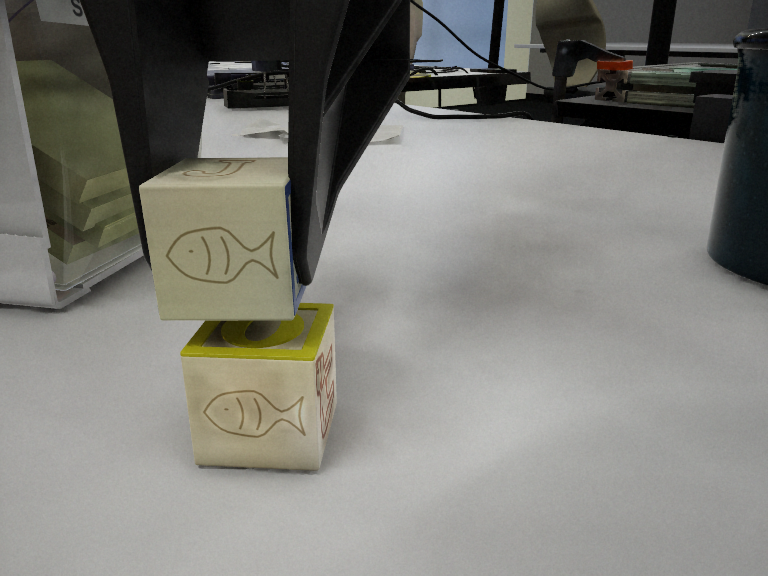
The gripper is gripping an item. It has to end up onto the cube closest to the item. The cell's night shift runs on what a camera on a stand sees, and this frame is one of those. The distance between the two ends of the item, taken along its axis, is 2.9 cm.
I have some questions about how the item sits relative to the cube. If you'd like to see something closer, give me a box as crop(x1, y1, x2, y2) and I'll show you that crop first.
crop(80, 130, 460, 510)
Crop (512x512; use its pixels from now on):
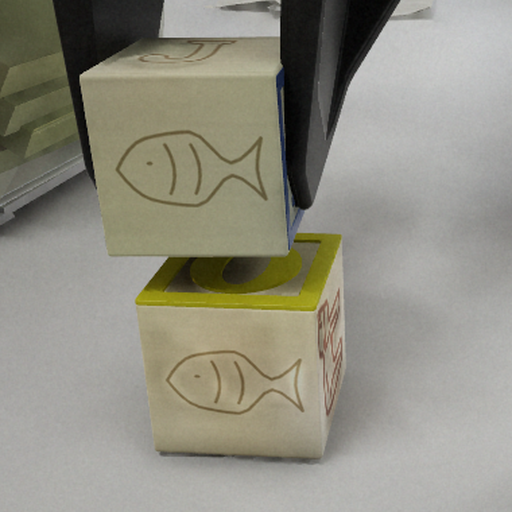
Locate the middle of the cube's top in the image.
(246, 264)
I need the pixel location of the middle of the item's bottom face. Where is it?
(218, 222)
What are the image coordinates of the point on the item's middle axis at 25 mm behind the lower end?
(203, 79)
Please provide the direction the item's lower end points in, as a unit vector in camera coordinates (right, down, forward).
[0.02, 0.93, 0.37]
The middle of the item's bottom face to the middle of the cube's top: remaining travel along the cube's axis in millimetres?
7 mm
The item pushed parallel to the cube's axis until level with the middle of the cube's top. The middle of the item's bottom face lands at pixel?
(222, 259)
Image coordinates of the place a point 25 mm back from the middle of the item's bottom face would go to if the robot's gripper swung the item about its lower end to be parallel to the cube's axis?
(206, 79)
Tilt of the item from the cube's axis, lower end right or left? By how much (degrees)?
Right, 1°
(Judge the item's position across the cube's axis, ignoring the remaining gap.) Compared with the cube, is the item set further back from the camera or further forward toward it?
Further back
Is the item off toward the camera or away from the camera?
away from the camera
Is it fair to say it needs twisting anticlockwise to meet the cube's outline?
No
